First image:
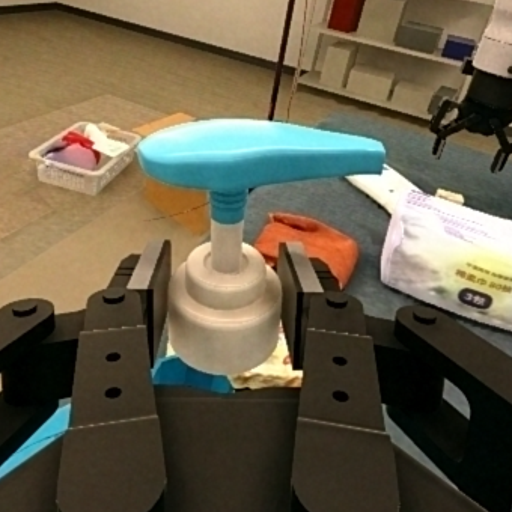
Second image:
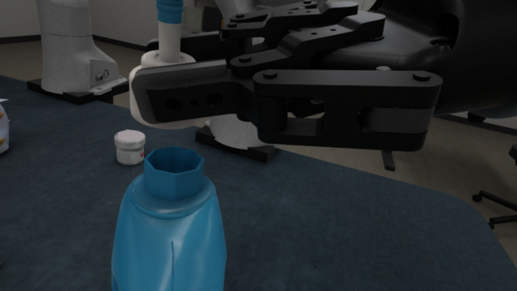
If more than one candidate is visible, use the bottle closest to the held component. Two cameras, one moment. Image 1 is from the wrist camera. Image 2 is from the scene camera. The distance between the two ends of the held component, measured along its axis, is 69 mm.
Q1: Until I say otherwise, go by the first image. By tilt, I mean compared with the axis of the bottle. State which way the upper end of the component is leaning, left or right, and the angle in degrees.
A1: Left, 7 degrees
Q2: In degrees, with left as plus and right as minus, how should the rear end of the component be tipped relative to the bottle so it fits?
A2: -7°
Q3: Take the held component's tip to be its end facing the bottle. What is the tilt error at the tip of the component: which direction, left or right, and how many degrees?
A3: Right, 7°
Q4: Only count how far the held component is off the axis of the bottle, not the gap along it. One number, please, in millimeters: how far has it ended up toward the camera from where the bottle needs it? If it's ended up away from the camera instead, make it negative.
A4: -5 mm
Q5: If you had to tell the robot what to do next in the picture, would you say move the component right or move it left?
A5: I'd say move it left.
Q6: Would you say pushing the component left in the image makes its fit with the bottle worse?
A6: No
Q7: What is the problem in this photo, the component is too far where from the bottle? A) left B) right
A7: B
